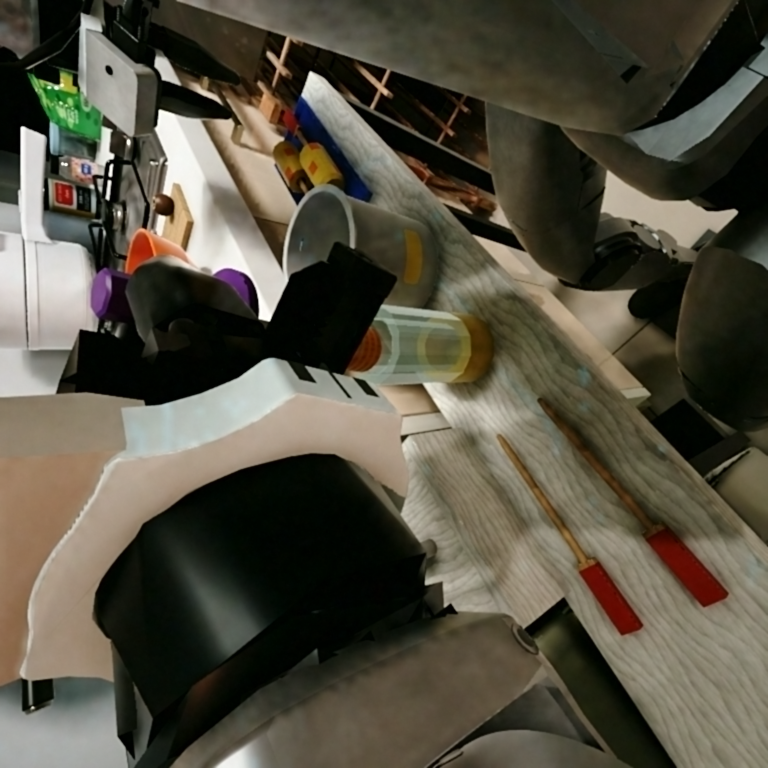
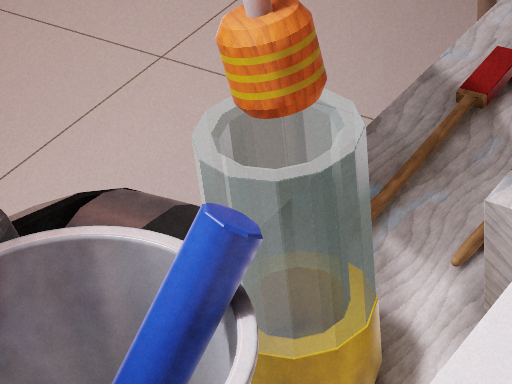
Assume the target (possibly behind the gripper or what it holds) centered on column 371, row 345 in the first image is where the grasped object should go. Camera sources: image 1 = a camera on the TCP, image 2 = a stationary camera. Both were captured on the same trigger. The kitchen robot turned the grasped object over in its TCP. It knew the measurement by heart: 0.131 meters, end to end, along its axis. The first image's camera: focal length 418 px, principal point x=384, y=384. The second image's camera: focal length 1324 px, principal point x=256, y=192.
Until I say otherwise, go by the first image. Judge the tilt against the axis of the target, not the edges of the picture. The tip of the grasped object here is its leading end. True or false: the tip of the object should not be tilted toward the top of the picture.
False

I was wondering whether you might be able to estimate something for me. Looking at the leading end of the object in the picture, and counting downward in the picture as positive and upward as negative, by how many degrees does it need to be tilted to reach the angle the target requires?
-7°

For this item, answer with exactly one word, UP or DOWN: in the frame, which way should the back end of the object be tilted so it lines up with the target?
DOWN

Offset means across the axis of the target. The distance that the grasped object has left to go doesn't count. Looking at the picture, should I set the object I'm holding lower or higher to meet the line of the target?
higher

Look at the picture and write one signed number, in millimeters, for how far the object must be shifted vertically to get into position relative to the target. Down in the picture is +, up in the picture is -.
-2.7 mm

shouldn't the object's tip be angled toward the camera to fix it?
yes

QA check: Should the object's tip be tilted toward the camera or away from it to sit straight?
The tip should be tilted 10° toward the camera.

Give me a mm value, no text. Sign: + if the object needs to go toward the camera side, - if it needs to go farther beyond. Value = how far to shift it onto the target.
-3.6
